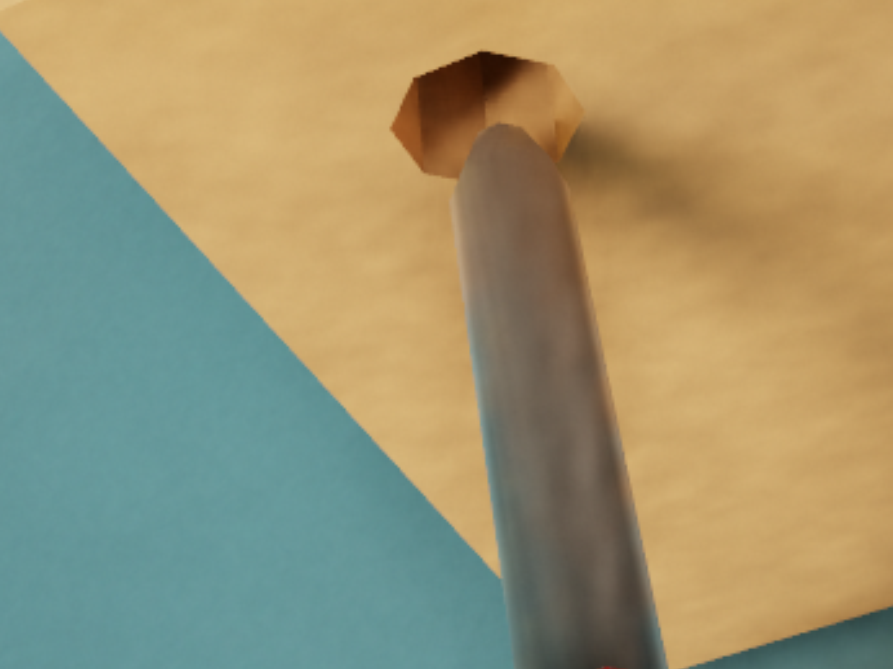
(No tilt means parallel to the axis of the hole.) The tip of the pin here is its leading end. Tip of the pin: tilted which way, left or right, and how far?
2° to the left

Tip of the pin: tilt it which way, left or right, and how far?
2° to the right

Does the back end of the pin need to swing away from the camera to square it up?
Yes

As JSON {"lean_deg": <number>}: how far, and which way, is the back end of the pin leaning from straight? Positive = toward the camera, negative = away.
{"lean_deg": 11}

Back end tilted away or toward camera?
toward
